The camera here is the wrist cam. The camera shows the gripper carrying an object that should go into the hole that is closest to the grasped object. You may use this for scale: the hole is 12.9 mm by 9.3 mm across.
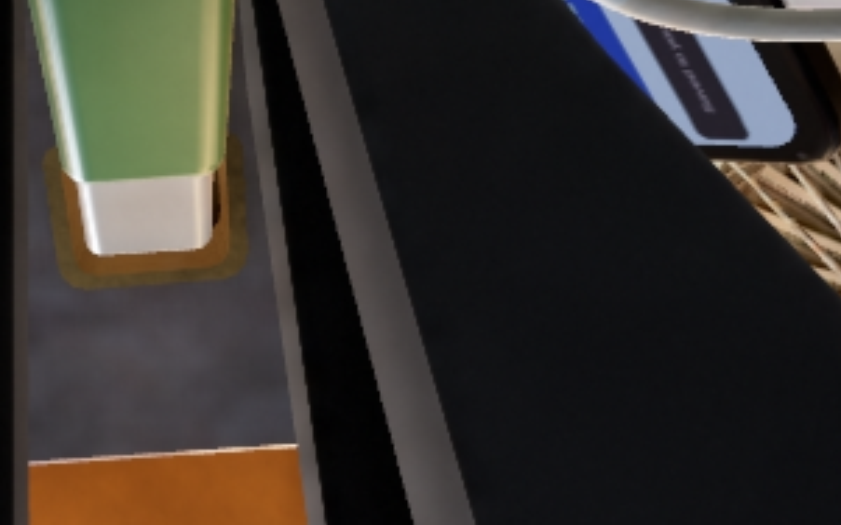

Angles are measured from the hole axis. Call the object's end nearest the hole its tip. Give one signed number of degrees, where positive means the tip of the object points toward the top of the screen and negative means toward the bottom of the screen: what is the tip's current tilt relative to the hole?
-25.6
